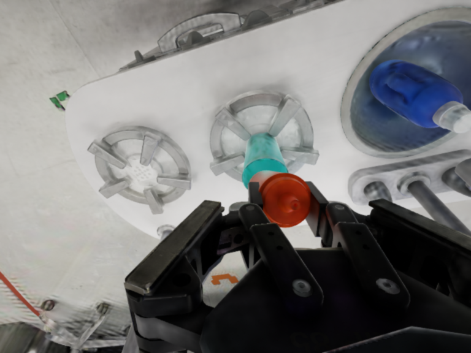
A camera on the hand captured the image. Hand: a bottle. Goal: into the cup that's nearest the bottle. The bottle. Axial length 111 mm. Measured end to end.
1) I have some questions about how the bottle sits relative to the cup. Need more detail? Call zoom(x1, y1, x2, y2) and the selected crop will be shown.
zoom(150, 143, 360, 353)
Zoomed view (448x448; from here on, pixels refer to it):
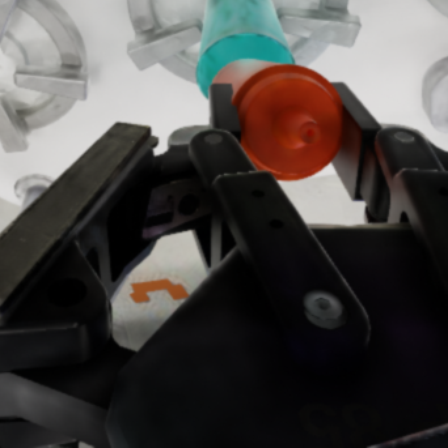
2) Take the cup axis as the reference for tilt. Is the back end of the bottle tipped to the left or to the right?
right
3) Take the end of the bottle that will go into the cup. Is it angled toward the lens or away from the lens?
Away from the lens
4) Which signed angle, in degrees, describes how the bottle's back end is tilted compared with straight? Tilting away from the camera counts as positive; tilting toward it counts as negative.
-36°
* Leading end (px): (247, 97)
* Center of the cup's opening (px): (245, 75)
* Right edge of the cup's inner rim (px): (294, 70)
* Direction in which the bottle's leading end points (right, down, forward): [-0.01, -0.02, 1.00]
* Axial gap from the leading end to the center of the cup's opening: 15.7 mm
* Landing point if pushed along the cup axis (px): (245, 76)
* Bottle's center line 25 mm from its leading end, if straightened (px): (250, 135)
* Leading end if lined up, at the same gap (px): (247, 96)
